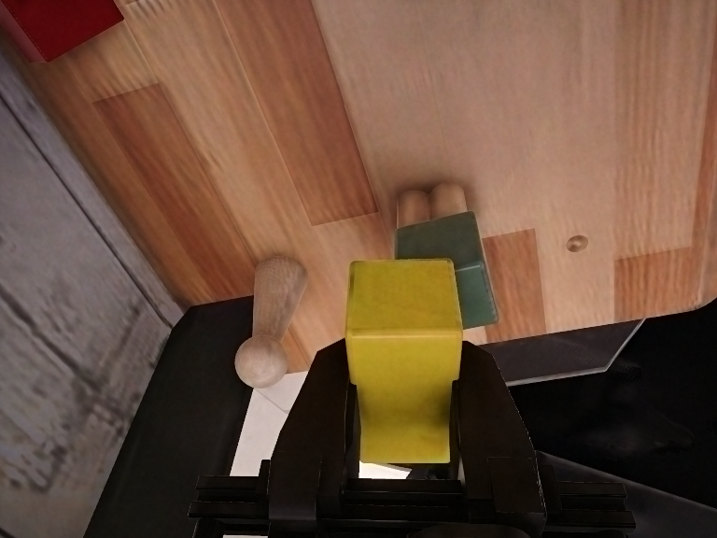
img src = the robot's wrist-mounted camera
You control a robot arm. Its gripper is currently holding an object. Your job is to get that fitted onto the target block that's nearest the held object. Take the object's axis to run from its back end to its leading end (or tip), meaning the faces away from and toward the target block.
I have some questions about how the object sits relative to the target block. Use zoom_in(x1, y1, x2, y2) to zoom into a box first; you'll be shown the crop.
zoom_in(250, 168, 620, 538)
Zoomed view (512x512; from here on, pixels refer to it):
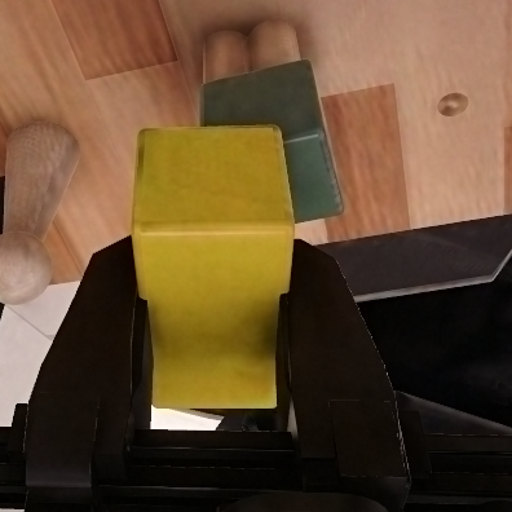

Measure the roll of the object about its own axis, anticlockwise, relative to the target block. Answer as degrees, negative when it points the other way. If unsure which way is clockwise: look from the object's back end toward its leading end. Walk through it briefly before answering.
Across its leading end, its midline runs from [146, 226] to [273, 223]
Matched to the target block, that would run from [149, 236] to [272, 212]
So it's rolled about 15° clockwise
Final answer: -15

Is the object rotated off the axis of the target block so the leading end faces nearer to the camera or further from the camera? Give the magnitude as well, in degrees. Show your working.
Leading end at [209, 225]
20 mm back along its center line: [212, 296]
If it were straight, that would be at [211, 295]
The difference has a component of 0.8 px further from the camera
At about 3.07 px/mm, that's 0.8 / 3.07 = 0.3 mm
Its back end leans asin(0.3 / 20) = 1° that way, so its leading end points nearer to the camera
Final answer: 1° nearer

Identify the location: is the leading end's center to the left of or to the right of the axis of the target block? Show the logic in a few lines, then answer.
Leading end at [209, 225], target block at [274, 188]
Gap along the axis ≈ 10.7 mm
Pushed straight on, it lands at [209, 192]
Its miss has a component of 65.1 px to the left
Scale that way ≈ 4.27 px/mm
Offset = 65.1 / 4.27 = 15.2 mm
Final answer: Left

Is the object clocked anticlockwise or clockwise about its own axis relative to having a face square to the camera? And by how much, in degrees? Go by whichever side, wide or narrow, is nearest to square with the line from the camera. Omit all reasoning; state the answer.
1° clockwise

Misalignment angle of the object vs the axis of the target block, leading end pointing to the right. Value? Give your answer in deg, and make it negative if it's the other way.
-1

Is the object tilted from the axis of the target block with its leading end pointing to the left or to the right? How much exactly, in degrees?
1° left

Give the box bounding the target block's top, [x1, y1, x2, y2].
[197, 129, 346, 239]

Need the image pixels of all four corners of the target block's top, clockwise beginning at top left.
[197, 157], [326, 129], [346, 217], [229, 239]

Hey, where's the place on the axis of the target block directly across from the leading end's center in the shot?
[277, 221]

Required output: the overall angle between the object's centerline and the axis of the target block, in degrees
1
